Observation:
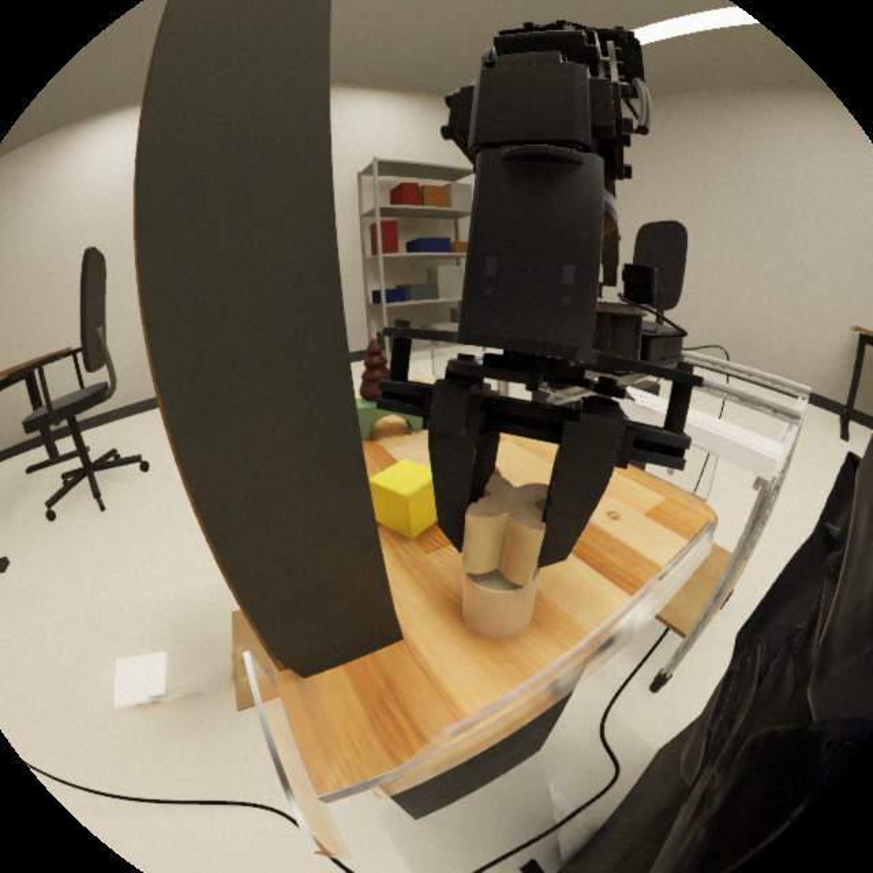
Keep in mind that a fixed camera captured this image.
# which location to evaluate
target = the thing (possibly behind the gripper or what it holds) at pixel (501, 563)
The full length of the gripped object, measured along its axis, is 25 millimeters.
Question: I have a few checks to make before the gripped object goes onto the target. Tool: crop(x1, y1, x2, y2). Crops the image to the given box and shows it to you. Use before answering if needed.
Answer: crop(380, 490, 550, 660)
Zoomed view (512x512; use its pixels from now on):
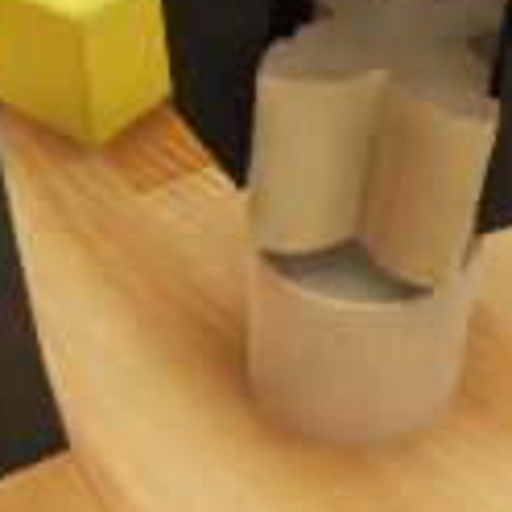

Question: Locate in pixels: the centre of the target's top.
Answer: (367, 220)

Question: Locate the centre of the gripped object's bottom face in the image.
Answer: (368, 196)

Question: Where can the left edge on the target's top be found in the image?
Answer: (250, 212)

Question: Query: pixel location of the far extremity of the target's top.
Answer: (373, 145)

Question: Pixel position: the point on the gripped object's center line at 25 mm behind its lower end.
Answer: (397, 30)

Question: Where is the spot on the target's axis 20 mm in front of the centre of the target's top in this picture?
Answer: (377, 93)

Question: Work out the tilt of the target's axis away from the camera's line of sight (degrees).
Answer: 46°

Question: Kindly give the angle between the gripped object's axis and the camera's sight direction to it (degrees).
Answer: 45°

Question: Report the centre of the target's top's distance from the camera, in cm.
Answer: 13.7 cm

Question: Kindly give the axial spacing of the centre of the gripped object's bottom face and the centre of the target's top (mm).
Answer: 5.8 mm

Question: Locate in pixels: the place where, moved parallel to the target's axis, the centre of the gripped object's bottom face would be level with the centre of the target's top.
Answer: (365, 231)

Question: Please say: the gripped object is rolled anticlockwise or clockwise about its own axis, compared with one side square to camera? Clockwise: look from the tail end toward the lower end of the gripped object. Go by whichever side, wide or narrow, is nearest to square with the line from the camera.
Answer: Clockwise

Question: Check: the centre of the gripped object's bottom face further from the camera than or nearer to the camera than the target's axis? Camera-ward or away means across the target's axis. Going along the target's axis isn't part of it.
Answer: Nearer

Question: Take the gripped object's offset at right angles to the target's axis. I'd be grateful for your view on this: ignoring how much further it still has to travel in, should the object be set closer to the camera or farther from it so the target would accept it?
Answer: farther

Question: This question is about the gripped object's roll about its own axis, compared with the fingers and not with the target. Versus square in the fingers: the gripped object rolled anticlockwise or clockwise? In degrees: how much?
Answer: Anticlockwise, 2°

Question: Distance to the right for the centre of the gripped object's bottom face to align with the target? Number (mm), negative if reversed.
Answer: 0.2

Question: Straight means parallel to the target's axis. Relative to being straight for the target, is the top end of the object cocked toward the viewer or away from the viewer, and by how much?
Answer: Toward the viewer, 3°

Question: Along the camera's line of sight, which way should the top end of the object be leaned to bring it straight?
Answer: Away from the camera

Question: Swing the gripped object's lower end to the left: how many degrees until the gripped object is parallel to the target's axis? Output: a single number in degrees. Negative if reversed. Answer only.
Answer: -4

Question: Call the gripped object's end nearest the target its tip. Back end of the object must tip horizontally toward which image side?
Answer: Left
